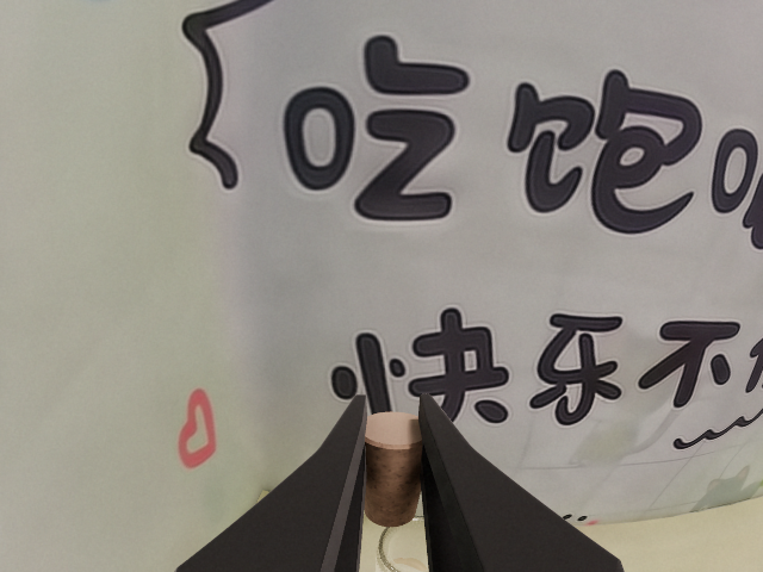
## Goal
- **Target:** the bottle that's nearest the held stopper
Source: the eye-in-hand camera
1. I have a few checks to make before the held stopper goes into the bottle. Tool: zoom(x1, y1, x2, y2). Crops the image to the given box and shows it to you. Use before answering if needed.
zoom(310, 372, 510, 572)
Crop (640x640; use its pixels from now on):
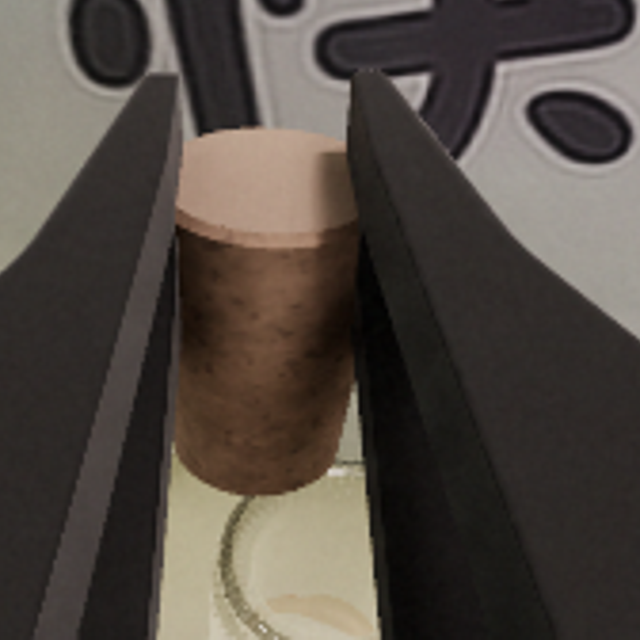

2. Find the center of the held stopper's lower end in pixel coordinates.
(255, 449)

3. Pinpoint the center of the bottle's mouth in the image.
(342, 554)

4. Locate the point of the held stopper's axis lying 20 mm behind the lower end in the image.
(265, 296)

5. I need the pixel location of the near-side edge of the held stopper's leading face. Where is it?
(239, 501)

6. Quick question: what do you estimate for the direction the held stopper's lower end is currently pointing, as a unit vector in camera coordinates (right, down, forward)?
[-0.03, 0.99, 0.11]

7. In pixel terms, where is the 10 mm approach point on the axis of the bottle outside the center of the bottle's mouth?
(351, 521)

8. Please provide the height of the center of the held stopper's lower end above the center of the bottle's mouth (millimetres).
19

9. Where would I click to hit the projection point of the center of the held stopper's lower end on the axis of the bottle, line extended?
(361, 489)

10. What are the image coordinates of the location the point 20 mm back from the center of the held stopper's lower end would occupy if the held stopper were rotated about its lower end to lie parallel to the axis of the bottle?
(267, 354)

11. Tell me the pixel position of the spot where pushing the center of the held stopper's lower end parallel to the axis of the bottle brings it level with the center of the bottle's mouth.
(247, 518)

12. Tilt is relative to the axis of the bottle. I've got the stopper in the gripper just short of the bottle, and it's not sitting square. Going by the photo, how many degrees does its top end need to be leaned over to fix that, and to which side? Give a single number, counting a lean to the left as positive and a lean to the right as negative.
-4°

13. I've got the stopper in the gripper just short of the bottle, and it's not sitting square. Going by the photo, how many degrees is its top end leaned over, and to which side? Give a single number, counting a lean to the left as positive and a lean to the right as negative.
4°

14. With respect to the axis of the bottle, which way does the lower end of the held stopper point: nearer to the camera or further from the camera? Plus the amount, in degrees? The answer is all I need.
22° nearer

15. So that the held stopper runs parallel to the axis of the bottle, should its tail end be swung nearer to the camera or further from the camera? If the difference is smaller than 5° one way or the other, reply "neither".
nearer

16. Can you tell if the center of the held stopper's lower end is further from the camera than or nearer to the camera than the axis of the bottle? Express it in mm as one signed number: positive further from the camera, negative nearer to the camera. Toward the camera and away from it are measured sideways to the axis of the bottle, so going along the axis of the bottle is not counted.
3

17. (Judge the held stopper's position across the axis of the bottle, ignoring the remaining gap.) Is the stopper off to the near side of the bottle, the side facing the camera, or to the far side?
far
